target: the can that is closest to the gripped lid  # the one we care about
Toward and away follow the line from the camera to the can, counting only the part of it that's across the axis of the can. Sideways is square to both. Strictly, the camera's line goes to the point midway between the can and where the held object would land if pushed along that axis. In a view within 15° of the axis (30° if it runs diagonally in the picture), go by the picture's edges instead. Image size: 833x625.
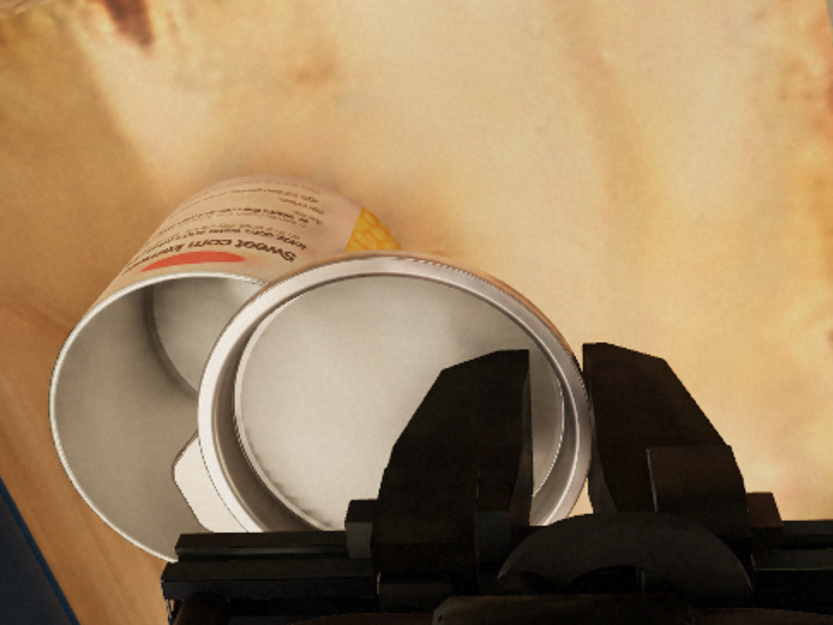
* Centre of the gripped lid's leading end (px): (399, 410)
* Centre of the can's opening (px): (221, 433)
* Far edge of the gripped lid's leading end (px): (347, 538)
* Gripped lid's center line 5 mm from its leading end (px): (396, 426)
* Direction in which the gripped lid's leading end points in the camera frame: [0.05, -0.47, 0.88]
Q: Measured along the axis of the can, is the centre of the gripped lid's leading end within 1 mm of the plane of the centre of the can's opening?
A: No
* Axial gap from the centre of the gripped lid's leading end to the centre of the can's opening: 5.9 mm
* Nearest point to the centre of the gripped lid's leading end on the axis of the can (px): (213, 450)
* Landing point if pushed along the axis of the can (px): (402, 394)
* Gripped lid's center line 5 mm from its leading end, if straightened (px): (395, 425)
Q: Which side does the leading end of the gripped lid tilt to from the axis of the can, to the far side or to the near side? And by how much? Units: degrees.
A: 2° to the near side
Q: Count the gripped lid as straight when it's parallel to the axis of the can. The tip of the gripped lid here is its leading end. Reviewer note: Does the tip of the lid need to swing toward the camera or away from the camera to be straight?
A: The tip needs to swing 2° away from the camera.
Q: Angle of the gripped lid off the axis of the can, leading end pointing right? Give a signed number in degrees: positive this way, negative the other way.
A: -1
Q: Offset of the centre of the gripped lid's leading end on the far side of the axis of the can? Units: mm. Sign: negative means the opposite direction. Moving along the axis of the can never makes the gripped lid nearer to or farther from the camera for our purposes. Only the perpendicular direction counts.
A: -18.9
